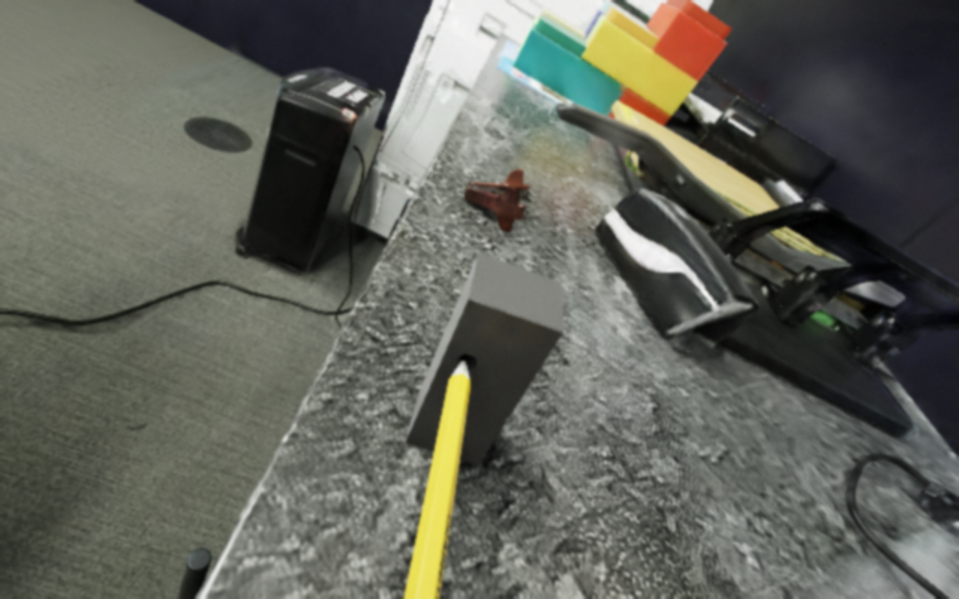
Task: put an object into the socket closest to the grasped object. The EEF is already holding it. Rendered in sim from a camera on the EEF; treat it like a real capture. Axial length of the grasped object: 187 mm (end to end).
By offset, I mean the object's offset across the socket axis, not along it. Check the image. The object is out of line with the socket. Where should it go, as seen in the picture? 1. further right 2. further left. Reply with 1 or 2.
1
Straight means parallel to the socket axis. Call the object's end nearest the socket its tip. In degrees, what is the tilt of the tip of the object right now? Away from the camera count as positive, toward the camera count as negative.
+5°
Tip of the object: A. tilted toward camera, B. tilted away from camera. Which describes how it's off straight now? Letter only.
B
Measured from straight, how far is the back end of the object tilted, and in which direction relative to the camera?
5°, toward the camera
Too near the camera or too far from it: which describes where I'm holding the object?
Too near the camera.
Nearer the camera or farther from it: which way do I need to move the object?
Farther from it.
